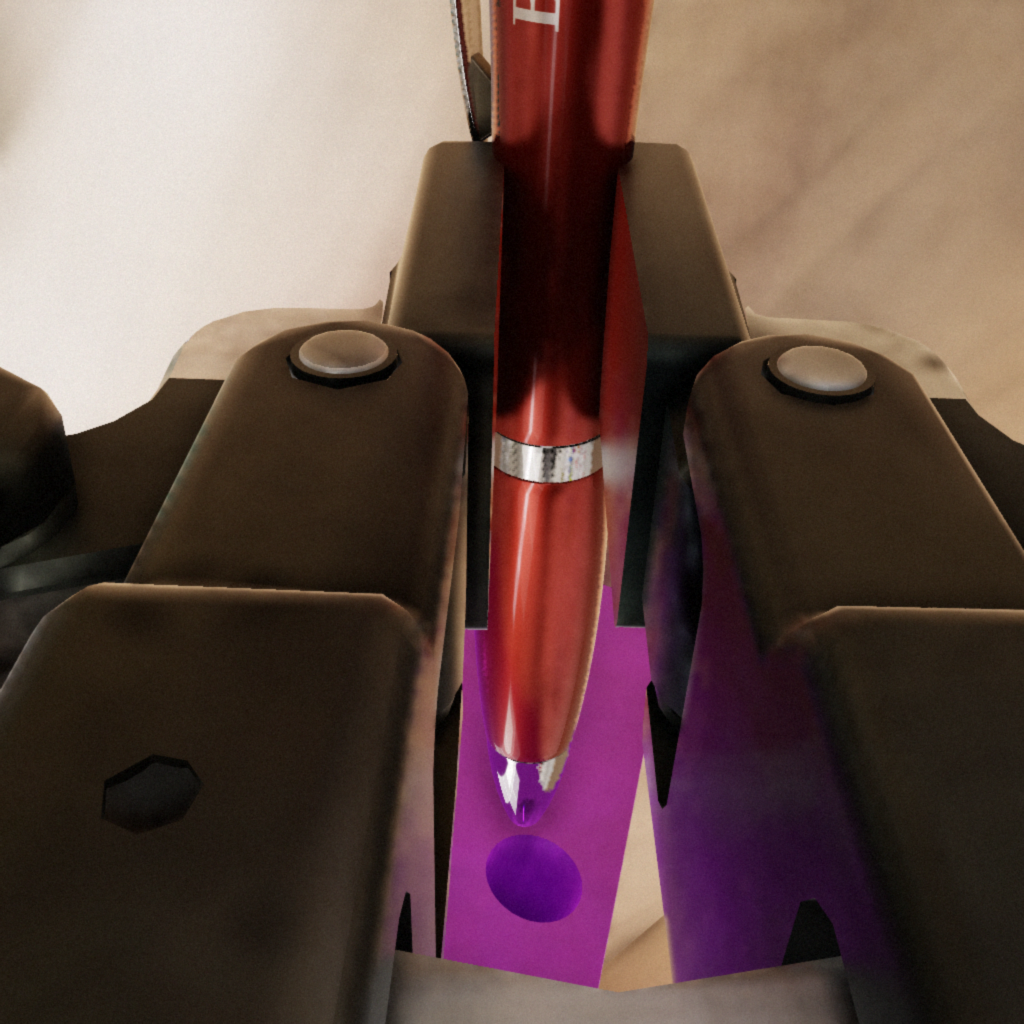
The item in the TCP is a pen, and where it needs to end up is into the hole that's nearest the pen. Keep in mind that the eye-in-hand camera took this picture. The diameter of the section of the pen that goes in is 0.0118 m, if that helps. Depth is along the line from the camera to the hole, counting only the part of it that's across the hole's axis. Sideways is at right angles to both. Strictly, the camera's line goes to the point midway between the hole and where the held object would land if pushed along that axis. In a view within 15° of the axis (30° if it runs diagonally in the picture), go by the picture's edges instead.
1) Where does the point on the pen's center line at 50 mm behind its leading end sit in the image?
(547, 474)
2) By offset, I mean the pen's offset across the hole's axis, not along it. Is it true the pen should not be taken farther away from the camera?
Yes
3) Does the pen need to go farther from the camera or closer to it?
Closer to the camera, by 1.7 mm.
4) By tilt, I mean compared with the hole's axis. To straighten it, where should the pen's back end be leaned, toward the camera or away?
It should be leaned away from the camera.
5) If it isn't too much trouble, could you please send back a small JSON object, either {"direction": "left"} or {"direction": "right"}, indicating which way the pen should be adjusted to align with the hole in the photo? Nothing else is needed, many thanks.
{"direction": "right"}
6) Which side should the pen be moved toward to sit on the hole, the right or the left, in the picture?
right
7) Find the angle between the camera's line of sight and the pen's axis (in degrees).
39°
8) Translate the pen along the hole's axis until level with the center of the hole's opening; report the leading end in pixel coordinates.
(508, 850)
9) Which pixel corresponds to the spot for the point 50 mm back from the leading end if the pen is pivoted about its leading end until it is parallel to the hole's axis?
(674, 490)
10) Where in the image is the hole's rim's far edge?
(550, 841)
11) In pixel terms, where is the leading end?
(524, 815)
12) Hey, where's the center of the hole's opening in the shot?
(534, 877)
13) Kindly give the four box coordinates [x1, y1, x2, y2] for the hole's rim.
[485, 834, 582, 922]
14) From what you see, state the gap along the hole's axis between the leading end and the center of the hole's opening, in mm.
7.0 mm
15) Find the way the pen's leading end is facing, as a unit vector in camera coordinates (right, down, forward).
[-0.04, 0.80, 0.59]
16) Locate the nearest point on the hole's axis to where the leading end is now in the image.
(551, 842)
